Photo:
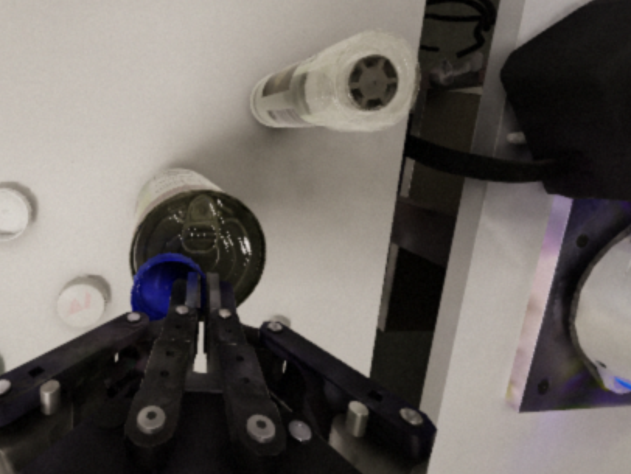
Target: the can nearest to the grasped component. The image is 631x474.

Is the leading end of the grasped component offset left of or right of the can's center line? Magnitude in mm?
20.5 mm left
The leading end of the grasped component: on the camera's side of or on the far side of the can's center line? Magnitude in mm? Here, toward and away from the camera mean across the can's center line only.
9.3 mm to the far side
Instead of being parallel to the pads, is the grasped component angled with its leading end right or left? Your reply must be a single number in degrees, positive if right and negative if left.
-10
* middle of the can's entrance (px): [200, 257]
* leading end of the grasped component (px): [168, 286]
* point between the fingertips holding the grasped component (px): [202, 289]
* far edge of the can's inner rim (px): [217, 316]
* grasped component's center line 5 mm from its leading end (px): [169, 291]
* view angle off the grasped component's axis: 26 degrees
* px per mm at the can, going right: 1.9
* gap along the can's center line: 1.6 mm
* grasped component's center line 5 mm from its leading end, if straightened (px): [169, 291]
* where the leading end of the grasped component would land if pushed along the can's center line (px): [168, 285]
